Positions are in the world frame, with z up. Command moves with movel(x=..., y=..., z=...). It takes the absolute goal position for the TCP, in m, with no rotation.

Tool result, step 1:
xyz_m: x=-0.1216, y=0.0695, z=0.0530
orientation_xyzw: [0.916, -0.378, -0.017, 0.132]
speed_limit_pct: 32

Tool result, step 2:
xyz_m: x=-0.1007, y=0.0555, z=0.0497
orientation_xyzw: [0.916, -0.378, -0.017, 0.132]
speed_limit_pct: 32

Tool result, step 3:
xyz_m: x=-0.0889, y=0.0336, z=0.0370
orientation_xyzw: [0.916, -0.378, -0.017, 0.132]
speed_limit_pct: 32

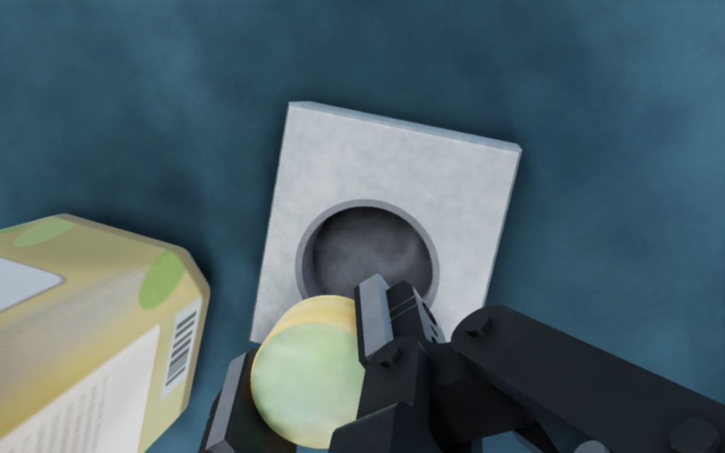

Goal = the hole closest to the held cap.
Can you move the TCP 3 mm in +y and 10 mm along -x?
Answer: movel(x=-0.0989, y=0.0366, z=0.0370)
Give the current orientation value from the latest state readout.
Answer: [0.916, -0.378, -0.017, 0.132]
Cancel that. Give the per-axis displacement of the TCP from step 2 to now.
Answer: x=0.0118, y=-0.0219, z=-0.0127
